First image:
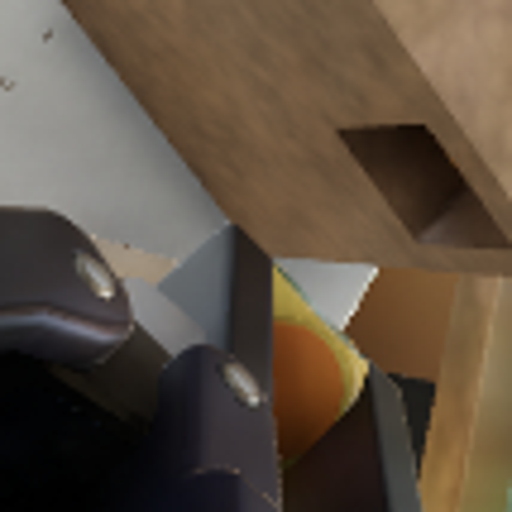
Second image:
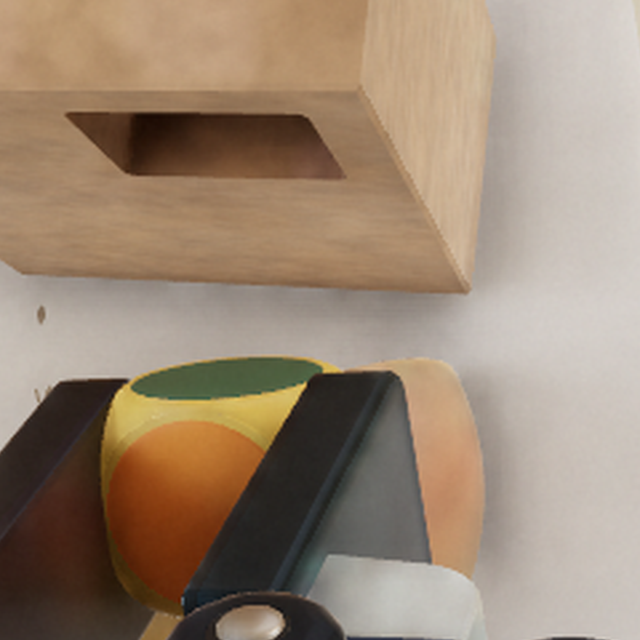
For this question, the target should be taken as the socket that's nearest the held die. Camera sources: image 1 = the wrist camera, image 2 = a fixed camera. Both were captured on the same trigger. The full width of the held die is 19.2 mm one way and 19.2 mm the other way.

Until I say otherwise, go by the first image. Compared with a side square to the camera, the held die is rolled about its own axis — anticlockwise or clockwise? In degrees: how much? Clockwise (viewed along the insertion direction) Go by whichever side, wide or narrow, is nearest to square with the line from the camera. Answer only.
21° clockwise

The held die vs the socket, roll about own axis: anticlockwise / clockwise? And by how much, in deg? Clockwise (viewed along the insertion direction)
5° anticlockwise

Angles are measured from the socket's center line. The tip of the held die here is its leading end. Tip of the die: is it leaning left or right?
Right.

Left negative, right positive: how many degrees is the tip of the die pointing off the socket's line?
4°

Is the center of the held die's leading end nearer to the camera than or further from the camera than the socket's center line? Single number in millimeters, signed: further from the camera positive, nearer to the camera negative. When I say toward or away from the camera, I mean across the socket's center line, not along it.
5

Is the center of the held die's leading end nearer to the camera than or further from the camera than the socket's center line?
Further

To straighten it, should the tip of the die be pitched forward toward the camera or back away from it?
The tip should be pitched back away from the camera.

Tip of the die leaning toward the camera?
Yes
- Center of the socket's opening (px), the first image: (422, 187)
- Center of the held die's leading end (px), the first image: (316, 309)
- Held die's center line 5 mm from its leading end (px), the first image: (286, 338)
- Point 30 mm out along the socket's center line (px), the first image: (266, 364)
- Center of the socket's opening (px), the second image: (209, 147)
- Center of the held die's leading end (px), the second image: (226, 377)
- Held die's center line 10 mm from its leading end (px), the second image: (236, 489)
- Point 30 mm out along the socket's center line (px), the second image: (169, 494)
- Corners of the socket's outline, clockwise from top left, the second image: (60, 111), (305, 113), (349, 180), (127, 175)
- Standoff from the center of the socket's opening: 19 mm
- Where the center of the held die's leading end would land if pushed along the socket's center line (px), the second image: (250, 162)
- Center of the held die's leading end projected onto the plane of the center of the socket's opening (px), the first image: (410, 202)

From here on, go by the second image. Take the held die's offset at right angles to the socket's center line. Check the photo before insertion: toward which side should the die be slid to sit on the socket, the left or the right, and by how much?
The left, 4 mm

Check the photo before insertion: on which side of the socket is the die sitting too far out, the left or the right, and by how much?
The right, 4 mm

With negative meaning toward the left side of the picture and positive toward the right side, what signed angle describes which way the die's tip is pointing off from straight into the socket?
-11°

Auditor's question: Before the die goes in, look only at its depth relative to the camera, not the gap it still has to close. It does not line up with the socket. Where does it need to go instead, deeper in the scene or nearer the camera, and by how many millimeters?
Nearer the camera, 4 mm
